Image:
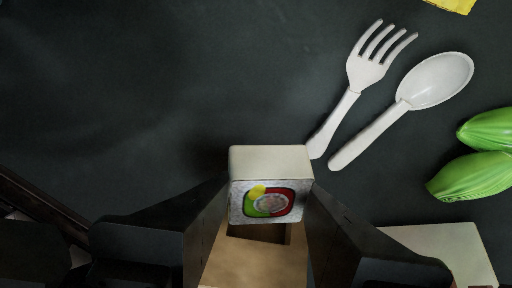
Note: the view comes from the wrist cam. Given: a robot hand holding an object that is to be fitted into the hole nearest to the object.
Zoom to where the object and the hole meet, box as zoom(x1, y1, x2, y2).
zoom(180, 148, 320, 288)
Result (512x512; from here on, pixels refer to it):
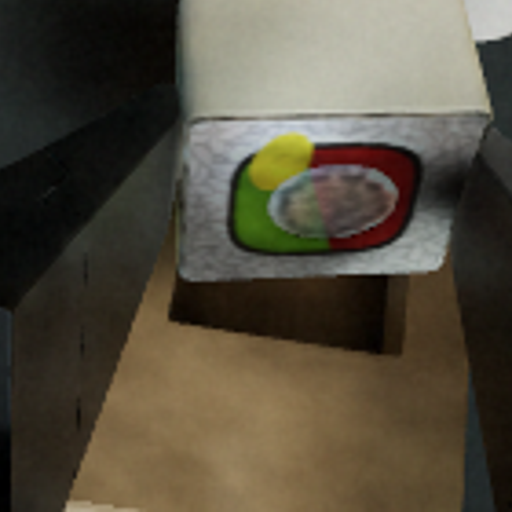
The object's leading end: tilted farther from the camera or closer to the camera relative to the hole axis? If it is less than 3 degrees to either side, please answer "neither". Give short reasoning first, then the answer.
If it were straight, the object would be seen about 22° from end-on
It's seen about 34° from end-on
Its back end leans 34 - 22 = 12° farther from the camera, so its leading end points closer to the camera
=> closer
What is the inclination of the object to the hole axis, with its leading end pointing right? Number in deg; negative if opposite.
6
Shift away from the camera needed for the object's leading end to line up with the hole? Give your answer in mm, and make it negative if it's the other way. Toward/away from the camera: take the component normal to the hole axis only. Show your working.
Leading end at (302, 213), hole at (293, 271)
Gap along the axis ≈ 32.2 mm
Pushed straight in, it lands at (278, 281)
Its miss has a component of 14.9 px closer to the camera
Scale that way ≈ 5.8 px/mm
Offset = 14.9 / 5.8 = 2.6 mm
=> 2.6
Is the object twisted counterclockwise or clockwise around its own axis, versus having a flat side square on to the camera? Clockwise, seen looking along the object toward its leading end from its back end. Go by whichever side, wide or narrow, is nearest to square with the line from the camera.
counterclockwise
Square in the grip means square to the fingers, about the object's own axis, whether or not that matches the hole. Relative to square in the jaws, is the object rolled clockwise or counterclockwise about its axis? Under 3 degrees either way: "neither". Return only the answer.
counterclockwise
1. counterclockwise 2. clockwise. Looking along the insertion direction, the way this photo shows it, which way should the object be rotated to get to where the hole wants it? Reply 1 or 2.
2
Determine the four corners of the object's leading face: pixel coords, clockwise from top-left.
(174, 154), (414, 149), (439, 274), (178, 283)
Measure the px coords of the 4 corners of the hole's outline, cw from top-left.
(189, 188), (412, 223), (402, 358), (166, 322)
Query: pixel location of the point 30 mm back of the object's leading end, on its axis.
(323, 80)
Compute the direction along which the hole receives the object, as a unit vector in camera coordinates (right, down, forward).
[-0.11, 0.51, 0.86]
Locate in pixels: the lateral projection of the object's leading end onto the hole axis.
(319, 201)
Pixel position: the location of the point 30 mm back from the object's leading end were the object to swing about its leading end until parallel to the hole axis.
(332, 127)
